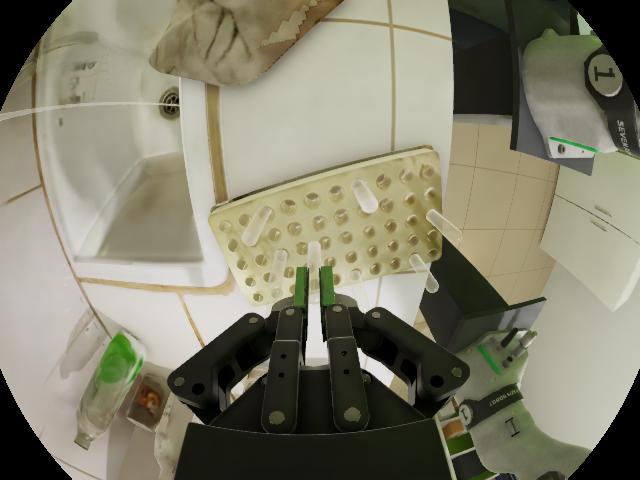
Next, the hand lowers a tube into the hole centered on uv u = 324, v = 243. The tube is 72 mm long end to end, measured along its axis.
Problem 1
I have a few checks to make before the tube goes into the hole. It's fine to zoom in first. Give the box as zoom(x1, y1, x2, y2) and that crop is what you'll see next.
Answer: zoom(270, 200, 370, 300)
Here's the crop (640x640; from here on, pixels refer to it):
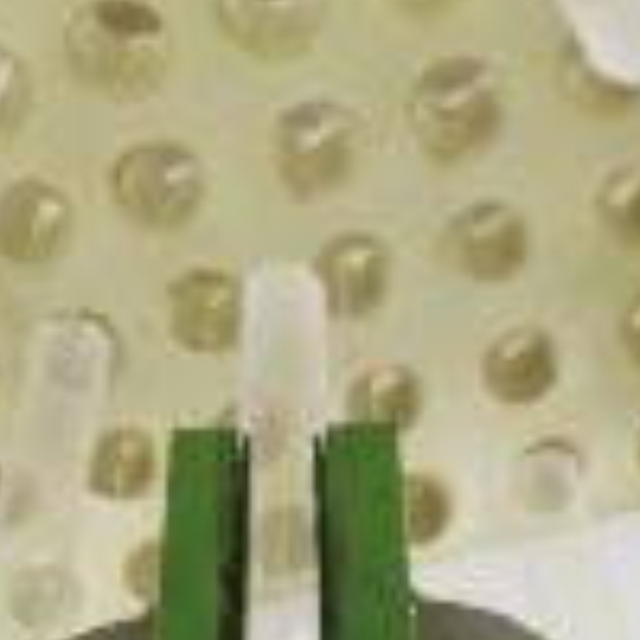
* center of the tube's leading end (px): (284, 299)
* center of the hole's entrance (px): (348, 281)
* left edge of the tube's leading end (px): (241, 301)
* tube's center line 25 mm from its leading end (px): (284, 394)
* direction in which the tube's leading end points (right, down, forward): [-0.02, -0.43, 0.90]
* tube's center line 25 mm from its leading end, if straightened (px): (285, 398)
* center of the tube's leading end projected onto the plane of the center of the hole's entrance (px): (283, 261)

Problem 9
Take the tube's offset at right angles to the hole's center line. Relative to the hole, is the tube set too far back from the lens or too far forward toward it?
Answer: Too far forward toward the lens, 3.7 mm.

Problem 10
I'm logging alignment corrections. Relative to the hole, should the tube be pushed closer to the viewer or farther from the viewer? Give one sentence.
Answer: It should be pushed farther from the viewer.
